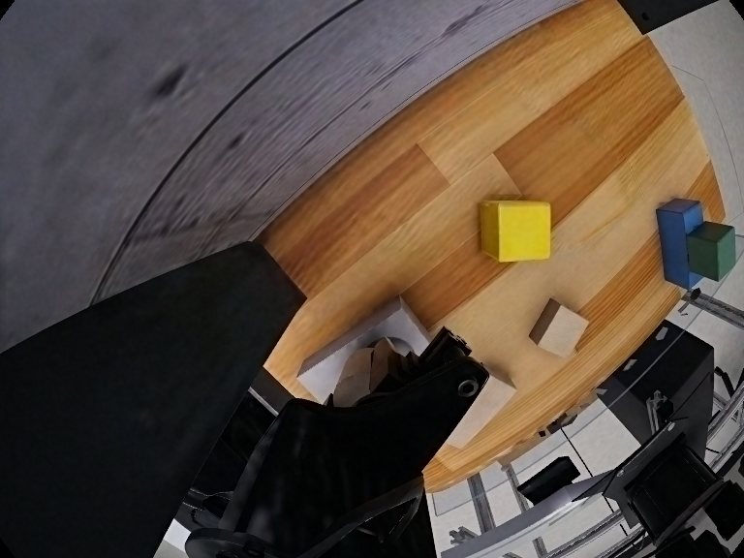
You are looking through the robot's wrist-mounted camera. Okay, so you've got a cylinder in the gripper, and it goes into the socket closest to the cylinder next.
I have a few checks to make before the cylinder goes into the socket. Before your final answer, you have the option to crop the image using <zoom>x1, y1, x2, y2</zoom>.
<zoom>310, 280, 450, 420</zoom>
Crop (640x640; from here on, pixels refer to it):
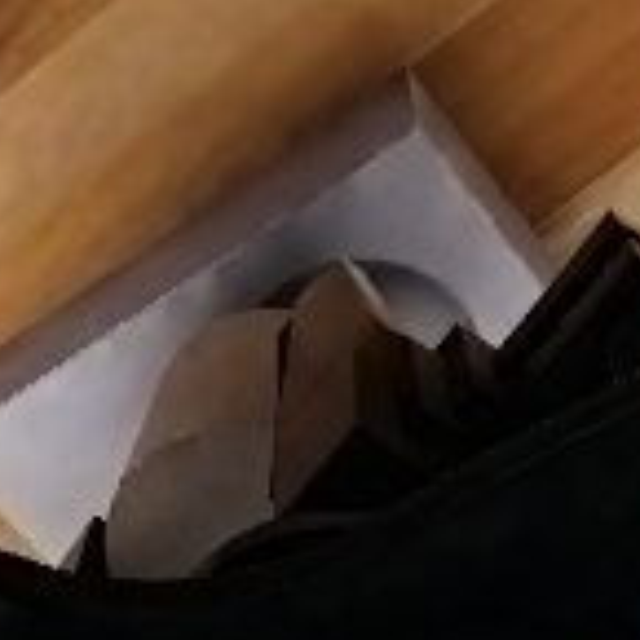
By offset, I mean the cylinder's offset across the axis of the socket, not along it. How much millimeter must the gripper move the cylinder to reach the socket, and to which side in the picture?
9.7 mm to the right
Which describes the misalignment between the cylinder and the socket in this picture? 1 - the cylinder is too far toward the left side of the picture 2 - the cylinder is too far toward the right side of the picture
1
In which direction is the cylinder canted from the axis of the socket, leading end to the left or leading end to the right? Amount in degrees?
Right, 3°
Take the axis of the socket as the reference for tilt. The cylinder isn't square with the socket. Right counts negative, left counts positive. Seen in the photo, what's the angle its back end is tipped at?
3°
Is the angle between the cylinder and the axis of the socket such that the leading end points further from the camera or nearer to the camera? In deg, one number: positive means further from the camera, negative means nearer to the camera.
7
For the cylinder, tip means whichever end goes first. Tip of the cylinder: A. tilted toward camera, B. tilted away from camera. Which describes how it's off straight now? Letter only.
B
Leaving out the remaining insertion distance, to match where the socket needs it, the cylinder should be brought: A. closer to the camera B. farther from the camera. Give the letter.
A
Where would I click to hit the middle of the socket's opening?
(360, 370)
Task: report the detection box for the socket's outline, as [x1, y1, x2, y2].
[236, 259, 483, 471]
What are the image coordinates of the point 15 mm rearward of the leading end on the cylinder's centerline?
(267, 484)
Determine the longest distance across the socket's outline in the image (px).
248 px
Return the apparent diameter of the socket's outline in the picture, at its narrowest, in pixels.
211 px
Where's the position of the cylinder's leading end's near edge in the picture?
(277, 307)
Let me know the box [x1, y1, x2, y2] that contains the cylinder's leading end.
[153, 307, 405, 533]
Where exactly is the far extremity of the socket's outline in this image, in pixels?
(358, 472)
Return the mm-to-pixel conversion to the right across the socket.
8.2
